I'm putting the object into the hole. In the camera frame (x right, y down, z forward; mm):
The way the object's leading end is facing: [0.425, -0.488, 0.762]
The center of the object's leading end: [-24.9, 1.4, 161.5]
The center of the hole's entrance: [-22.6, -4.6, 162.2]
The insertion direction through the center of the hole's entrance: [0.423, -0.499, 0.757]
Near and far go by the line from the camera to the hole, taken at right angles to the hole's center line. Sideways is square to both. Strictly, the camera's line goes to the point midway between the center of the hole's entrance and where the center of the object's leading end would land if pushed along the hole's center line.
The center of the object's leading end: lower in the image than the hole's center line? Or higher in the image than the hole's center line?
Lower

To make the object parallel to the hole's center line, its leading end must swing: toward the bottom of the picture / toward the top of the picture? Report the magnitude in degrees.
0.5° up

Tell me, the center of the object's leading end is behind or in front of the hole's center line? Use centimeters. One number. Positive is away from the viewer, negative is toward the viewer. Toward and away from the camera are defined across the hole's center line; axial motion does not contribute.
0.4
